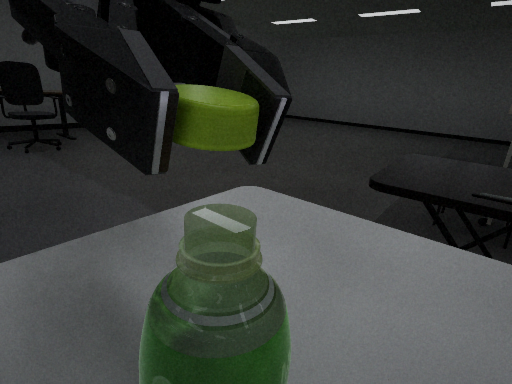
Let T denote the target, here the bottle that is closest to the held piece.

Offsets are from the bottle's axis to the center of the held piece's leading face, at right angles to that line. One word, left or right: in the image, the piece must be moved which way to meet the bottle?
right
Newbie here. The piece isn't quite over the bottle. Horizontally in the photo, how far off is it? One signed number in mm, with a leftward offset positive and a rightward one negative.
+4.7 mm
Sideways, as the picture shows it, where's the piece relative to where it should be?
Too far left
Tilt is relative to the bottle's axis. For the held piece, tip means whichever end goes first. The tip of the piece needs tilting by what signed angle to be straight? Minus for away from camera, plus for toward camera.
+9°
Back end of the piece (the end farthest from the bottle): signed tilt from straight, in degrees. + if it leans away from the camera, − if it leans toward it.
-9°
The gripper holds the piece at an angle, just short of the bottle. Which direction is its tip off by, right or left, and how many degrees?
Left, 4 degrees
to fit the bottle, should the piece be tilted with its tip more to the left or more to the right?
right
